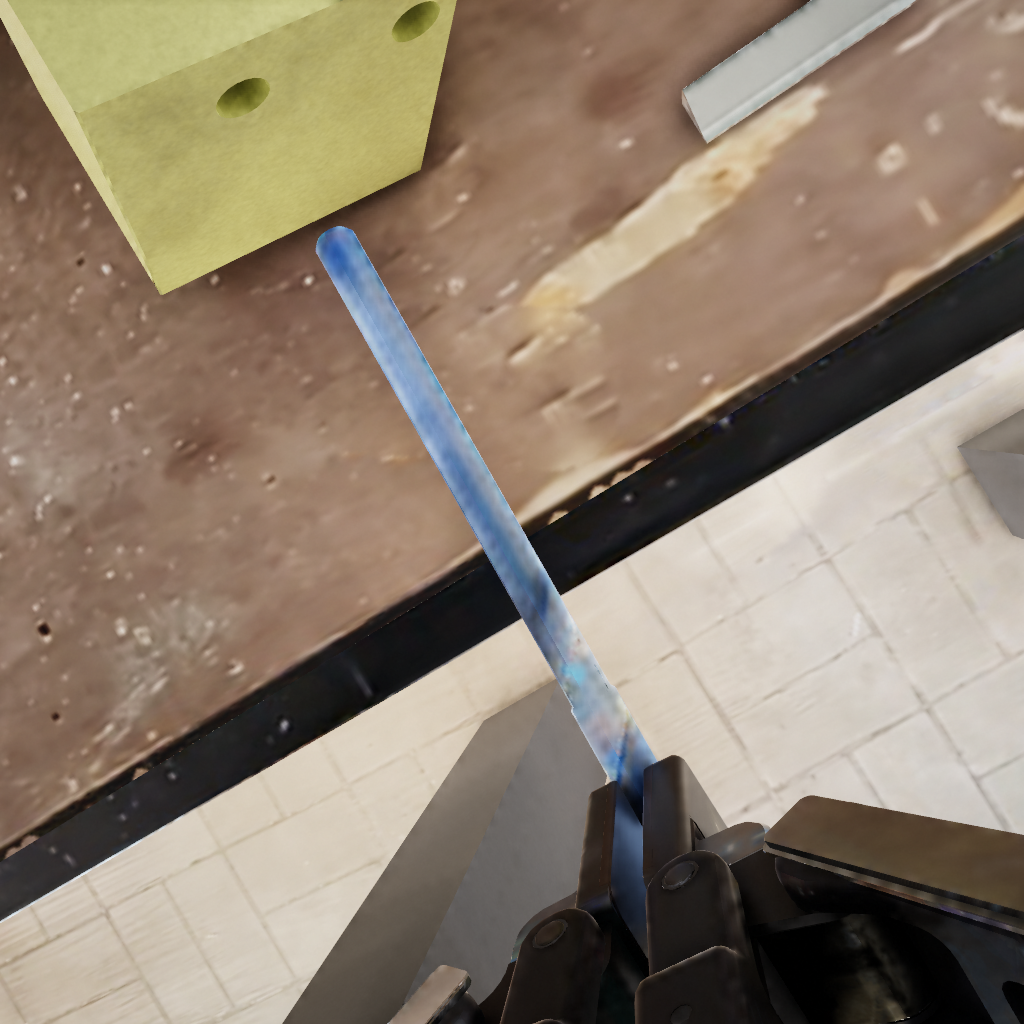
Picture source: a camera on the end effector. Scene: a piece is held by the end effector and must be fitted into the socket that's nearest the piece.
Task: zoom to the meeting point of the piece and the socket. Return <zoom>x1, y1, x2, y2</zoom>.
<zoom>110, 40, 550, 480</zoom>
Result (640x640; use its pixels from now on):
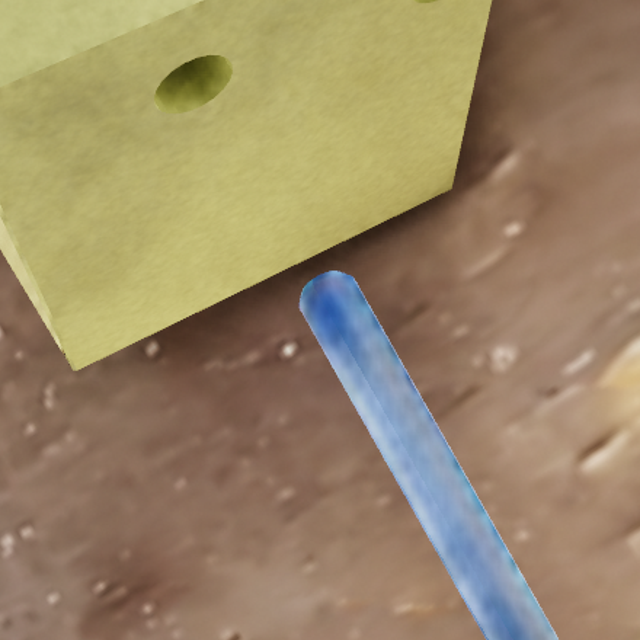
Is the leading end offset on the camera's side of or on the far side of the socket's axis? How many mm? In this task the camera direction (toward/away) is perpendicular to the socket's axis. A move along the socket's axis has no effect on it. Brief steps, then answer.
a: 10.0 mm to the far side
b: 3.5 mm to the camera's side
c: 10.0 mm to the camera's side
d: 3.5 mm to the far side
Leading end at [321, 284], socket at [193, 85]
Gap along the axis ≈ 32.2 mm
Pushed straight in, it lands at [192, 69]
Its miss has a component of 14.4 px towards the camera
Scale that way ≈ 4.12 px/mm
Offset = 14.4 / 4.12 = 3.5 mm
So: b
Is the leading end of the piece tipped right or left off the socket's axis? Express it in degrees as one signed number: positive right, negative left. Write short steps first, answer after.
Leading end at [321, 284]
50 mm back along its center line: [512, 622]
If it were straight, that would be at [523, 619]
The difference has a component of 11.3 px left
At about 7.9 px/mm, that's 11.3 / 7.9 = 1.4 mm
Its back end leans asin(1.4 / 50) = 2° that way, so its leading end points right
So: 2
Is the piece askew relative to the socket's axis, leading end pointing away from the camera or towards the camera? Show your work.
If it were straight, the piece would be seen about 70° from end-on
It's seen about 67° from end-on
Its back end leans 70 - 67 = 3° towards the camera, so its leading end points away from the camera
So: away
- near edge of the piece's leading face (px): [315, 272]
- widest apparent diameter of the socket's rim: 86 px
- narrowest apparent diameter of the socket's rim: 45 px
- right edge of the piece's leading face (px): [348, 269]
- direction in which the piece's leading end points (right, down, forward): [-0.49, -0.87, 0.06]
